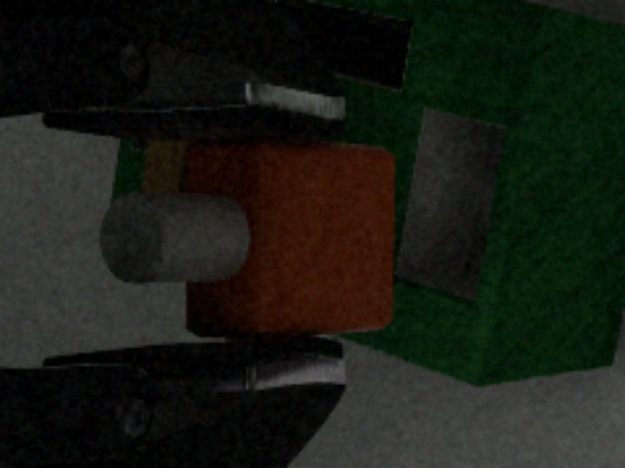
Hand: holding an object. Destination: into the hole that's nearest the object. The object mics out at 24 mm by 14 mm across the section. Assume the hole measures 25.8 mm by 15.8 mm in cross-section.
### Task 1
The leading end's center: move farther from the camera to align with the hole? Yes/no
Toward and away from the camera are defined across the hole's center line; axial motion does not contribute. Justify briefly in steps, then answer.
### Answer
Leading end at (361, 237), hole at (445, 202)
Gap along the axis ≈ 19.7 mm
Pushed straight in, it lands at (462, 237)
Its miss has a component of 17.0 px closer to the camera
Scale that way ≈ 5.19 px/mm
Offset = 17.0 / 5.19 = 3.3 mm
=> Yes
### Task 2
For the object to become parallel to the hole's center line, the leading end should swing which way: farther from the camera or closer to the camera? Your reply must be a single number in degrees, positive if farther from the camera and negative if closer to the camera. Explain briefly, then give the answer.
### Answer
Leading end at (361, 237)
30 mm back along its center line: (176, 237)
If it were straight, that would be at (161, 238)
The difference has a component of 14.6 px closer to the camera
At about 5.93 px/mm, that's 14.6 / 5.93 = 2.5 mm
Its tail end leans asin(2.5 / 30) = 5° that way, so its leading end points farther from the camera
=> -5
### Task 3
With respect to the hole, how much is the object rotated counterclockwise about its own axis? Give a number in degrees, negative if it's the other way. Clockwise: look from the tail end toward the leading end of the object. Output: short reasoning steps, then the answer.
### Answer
Across its leading end, its midline runs from (360, 323) to (362, 151)
Matched to the hole, that would run from (346, 320) to (377, 153)
So it's rolled about 12° counterclockwise
=> +12
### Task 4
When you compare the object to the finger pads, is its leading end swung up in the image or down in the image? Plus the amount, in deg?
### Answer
0°
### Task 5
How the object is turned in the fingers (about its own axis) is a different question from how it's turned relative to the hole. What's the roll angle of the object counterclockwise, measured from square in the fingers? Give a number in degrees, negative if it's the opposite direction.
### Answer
-1
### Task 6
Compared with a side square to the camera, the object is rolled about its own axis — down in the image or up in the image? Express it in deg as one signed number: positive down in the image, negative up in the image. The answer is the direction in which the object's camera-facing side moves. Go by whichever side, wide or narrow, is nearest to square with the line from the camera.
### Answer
+1
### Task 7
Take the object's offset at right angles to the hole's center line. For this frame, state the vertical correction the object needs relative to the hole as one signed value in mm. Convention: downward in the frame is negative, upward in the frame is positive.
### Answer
+5.1 mm
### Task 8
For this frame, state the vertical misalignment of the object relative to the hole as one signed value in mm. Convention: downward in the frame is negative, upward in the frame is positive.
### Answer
-5.1 mm
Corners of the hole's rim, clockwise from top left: (419, 105), (504, 125), (472, 303), (390, 276)
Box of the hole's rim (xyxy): [390, 105, 504, 303]
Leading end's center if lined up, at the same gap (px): (344, 199)
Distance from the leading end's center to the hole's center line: 6.0 mm
